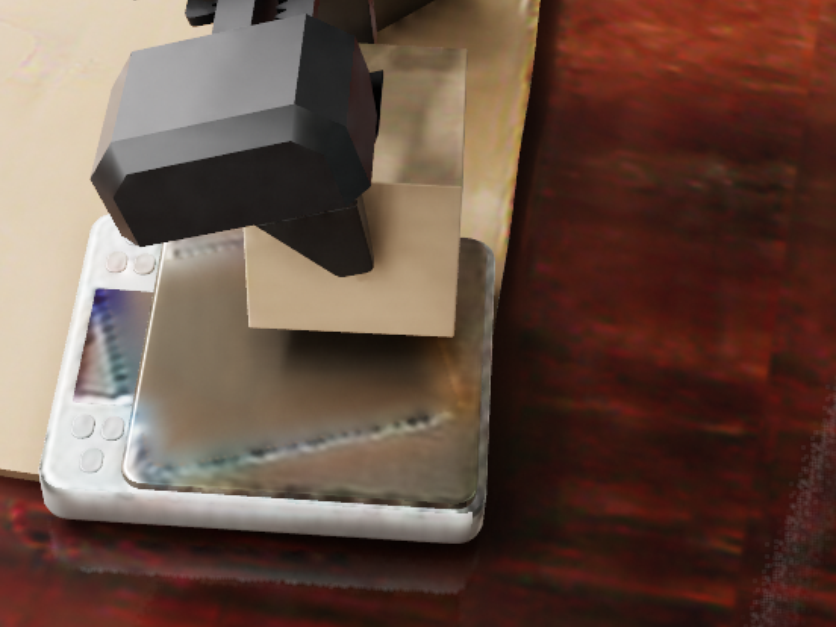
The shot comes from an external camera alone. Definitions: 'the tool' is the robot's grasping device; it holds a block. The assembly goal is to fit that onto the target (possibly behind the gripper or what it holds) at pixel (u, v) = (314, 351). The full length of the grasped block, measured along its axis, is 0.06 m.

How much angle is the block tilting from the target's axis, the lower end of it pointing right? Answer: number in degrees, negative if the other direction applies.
1
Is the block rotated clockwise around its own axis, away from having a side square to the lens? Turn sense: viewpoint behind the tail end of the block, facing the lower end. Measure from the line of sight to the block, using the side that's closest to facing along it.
Yes
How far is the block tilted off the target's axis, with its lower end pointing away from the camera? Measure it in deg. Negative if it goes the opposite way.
-4
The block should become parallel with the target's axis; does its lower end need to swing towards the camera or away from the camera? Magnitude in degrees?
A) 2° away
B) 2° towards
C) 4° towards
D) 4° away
D
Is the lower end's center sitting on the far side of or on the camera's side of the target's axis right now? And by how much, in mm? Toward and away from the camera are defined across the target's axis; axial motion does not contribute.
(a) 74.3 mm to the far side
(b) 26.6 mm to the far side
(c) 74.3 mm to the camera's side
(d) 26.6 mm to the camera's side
b
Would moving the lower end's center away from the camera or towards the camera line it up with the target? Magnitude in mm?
Towards, 26.6 mm
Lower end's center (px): (357, 261)
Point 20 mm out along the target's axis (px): (314, 308)
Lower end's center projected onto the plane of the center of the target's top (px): (357, 283)
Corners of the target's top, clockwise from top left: (166, 213), (489, 236), (478, 505), (116, 481)
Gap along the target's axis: 10.5 mm
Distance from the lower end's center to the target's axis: 29.4 mm
